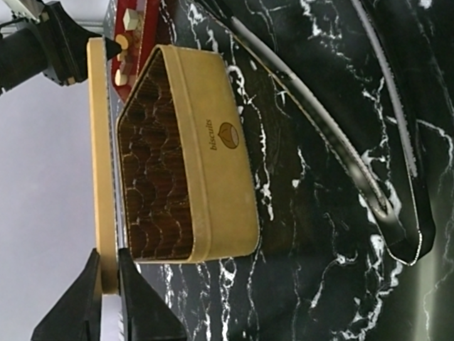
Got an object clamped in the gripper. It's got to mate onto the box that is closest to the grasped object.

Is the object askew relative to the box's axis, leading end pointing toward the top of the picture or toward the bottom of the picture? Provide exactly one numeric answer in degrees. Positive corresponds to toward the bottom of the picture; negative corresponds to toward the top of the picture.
-2
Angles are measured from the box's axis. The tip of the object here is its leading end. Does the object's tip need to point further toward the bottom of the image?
Yes
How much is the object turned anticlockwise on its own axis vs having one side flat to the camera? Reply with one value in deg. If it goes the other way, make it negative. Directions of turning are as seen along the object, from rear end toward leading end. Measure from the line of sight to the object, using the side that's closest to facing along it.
12
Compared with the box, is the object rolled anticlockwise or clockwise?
Clockwise
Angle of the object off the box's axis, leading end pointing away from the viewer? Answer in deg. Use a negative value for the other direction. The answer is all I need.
-13
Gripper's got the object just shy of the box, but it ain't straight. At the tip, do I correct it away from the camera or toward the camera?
Away
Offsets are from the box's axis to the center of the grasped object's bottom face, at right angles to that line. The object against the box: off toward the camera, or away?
toward the camera
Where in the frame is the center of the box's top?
(143, 169)
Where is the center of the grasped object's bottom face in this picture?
(115, 176)
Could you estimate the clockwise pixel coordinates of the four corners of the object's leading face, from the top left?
(104, 20), (111, 119), (120, 272), (121, 306)
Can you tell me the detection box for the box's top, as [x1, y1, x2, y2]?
[114, 34, 197, 263]
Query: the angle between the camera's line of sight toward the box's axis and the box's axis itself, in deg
71°
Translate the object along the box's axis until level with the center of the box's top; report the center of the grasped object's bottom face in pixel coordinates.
(150, 175)
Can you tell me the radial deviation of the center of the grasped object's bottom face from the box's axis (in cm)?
2.2 cm
